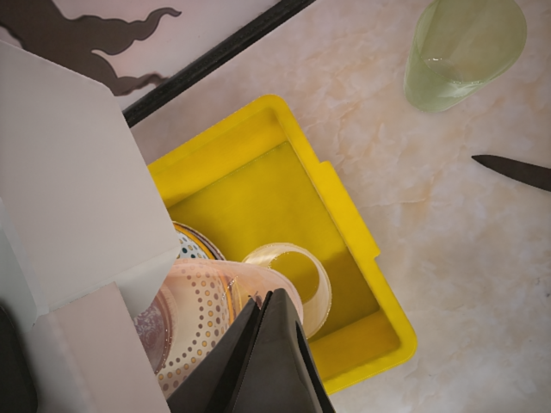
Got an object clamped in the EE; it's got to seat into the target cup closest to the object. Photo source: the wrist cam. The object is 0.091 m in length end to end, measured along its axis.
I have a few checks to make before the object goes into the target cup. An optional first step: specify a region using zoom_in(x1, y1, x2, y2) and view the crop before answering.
zoom_in(170, 203, 380, 413)
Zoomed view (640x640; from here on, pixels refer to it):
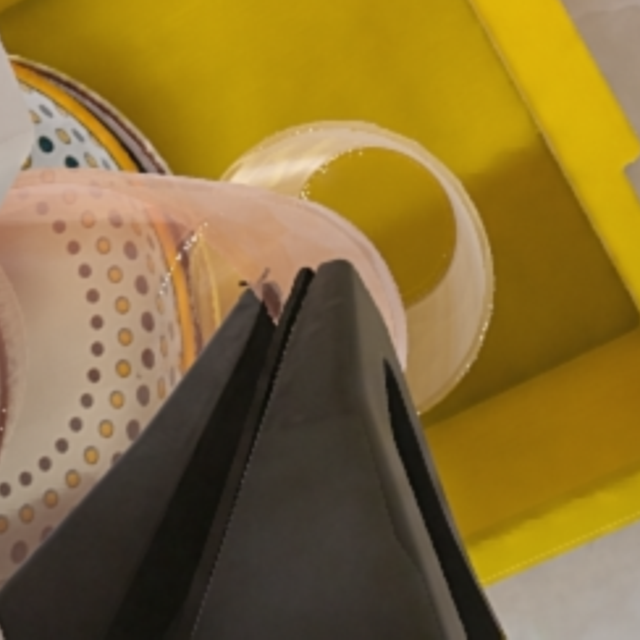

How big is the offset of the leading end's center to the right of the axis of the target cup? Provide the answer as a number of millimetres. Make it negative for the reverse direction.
-7.4

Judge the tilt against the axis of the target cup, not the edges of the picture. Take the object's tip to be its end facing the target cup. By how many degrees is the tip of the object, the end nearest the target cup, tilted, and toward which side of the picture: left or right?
7° to the right

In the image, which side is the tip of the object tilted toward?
Right

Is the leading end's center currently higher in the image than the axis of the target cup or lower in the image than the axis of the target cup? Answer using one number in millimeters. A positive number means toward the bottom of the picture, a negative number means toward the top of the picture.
4.9

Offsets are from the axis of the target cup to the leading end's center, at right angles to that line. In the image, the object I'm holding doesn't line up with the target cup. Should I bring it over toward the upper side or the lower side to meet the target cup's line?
upper

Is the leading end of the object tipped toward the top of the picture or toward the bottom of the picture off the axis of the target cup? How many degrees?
2° down

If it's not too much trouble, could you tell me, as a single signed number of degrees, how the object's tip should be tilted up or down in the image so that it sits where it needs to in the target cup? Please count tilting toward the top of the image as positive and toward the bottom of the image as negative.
+2°
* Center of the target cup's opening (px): (336, 276)
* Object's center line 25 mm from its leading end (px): (235, 356)
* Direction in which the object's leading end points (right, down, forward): [0.31, 0.11, 0.95]
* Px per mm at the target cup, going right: 3.6
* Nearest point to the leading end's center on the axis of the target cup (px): (309, 309)
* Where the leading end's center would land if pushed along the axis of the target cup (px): (310, 293)
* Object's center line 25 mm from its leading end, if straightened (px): (250, 361)
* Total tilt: 8°
